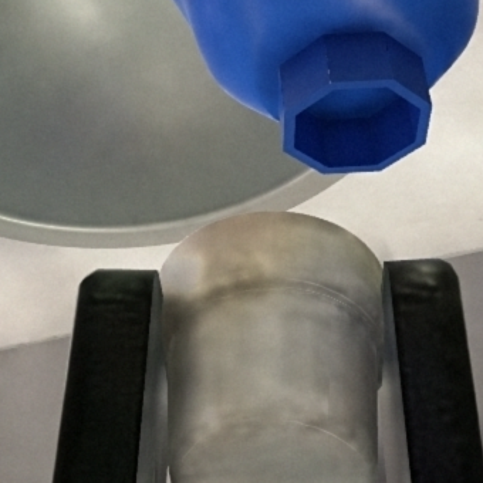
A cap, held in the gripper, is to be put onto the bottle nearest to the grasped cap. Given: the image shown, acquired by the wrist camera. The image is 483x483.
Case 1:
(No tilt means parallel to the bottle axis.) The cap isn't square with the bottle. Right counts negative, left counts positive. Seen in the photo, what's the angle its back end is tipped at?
3°
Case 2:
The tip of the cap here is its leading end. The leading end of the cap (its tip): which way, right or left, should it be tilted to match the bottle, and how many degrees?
Left, 3°
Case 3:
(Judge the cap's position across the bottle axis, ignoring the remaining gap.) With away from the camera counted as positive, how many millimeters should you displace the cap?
7 mm
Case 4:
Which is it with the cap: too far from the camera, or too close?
Too close to the camera, 7 mm.
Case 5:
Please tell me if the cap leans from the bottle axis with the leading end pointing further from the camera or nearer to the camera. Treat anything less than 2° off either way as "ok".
Further
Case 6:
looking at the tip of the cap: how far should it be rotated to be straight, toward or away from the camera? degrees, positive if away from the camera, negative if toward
-14°
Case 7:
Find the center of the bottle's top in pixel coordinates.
[357, 129]
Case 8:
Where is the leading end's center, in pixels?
[271, 292]
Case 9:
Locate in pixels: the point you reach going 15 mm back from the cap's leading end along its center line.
[271, 406]
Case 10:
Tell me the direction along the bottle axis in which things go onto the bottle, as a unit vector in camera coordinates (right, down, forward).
[-0.07, -0.75, 0.66]
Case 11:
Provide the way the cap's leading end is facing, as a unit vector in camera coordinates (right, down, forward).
[0.02, -0.58, 0.81]
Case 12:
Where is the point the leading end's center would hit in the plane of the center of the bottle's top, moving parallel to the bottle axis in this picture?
[253, 108]
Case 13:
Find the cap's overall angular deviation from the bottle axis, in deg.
14
